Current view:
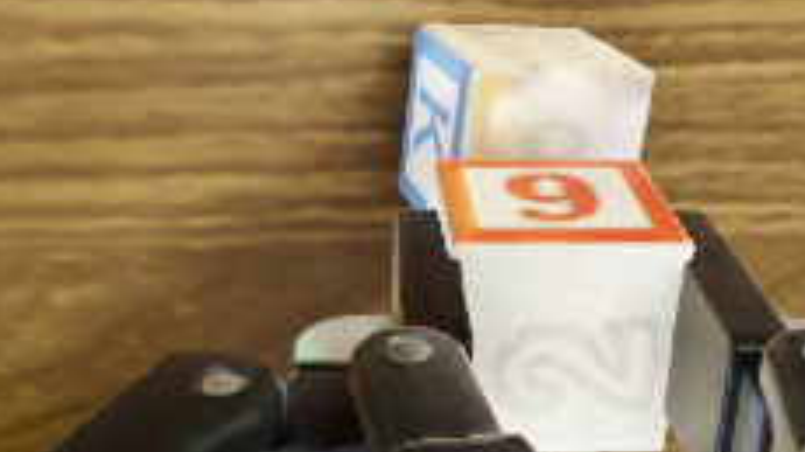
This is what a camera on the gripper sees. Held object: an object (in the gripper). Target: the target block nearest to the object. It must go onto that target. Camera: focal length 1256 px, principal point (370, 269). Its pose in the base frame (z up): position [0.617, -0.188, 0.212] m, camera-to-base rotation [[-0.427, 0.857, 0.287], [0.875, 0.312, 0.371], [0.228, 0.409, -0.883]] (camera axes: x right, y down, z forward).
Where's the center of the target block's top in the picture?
(551, 164)
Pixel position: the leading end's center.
(525, 255)
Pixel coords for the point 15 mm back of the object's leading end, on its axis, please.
(542, 301)
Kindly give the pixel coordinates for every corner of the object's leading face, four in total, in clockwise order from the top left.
(429, 154), (639, 157), (615, 348), (419, 346)
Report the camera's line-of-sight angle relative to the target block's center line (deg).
29
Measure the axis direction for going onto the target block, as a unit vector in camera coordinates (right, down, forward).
[-0.23, -0.41, 0.88]
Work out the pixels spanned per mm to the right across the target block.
6.4
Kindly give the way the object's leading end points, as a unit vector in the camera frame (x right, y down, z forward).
[-0.03, -0.43, 0.90]
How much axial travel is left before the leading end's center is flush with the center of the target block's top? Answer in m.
0.0065 m
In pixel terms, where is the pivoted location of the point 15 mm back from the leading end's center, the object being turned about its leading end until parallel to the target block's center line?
(563, 299)
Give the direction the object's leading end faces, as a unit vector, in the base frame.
[-0.10, 0.17, -0.98]
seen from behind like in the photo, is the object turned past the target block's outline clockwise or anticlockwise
anticlockwise
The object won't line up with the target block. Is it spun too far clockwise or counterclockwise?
It's spun 4° too far counterclockwise.
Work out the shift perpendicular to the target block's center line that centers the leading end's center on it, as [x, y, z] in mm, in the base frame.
[-12.6, 0.2, 0.0]
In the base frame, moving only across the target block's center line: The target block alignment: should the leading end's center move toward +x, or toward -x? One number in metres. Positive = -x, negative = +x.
0.0126
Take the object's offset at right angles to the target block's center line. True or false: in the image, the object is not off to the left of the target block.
False
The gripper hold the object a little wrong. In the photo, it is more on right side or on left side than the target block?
Left side
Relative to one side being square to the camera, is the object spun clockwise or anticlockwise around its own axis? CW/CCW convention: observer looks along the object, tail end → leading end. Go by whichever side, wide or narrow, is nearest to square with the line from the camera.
Clockwise
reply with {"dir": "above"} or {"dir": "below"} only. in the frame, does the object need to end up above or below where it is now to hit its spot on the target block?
{"dir": "above"}
